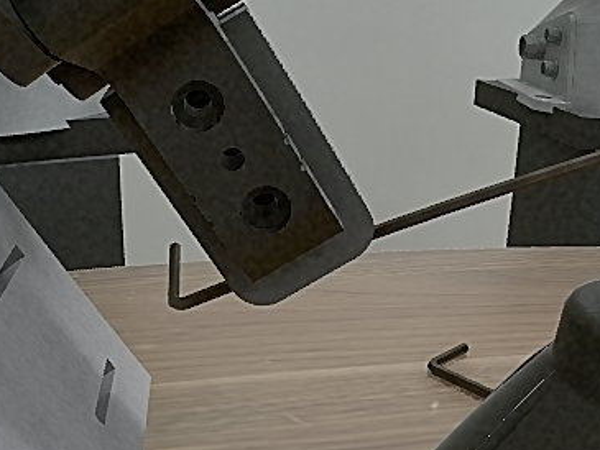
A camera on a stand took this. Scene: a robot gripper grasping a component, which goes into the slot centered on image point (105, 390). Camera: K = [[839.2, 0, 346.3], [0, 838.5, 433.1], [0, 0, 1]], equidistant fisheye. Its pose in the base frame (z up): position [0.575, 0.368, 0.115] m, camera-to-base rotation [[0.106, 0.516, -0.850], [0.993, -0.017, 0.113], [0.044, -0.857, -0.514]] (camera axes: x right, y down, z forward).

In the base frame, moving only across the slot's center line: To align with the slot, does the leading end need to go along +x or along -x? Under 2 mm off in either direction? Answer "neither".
+x
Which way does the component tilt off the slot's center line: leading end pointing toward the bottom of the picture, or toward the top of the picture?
Up
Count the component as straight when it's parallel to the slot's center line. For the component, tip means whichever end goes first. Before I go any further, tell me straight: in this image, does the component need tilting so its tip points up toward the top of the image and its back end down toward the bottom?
No
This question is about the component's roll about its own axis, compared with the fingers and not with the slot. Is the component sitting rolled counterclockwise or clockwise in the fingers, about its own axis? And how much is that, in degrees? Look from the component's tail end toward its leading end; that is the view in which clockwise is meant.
Counterclockwise, 10°
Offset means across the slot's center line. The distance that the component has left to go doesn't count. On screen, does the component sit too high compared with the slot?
Yes
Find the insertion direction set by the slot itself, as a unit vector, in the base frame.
[0.03, -0.84, -0.54]
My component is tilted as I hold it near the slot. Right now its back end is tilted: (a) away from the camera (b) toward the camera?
a
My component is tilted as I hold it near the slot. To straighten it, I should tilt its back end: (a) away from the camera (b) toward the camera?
b
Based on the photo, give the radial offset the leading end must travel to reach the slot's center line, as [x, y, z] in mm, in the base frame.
[5.4, 4.6, -6.9]
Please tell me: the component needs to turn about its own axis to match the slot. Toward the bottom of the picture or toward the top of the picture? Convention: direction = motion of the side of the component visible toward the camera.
Up
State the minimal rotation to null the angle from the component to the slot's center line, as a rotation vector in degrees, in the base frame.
[11, 0, 1]
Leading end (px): (166, 279)
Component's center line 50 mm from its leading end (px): (465, 170)
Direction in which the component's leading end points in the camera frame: [-0.94, 0.34, 0.06]
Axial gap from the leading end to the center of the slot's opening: 0.0178 m
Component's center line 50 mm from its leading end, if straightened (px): (440, 113)
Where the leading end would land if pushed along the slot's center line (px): (79, 338)
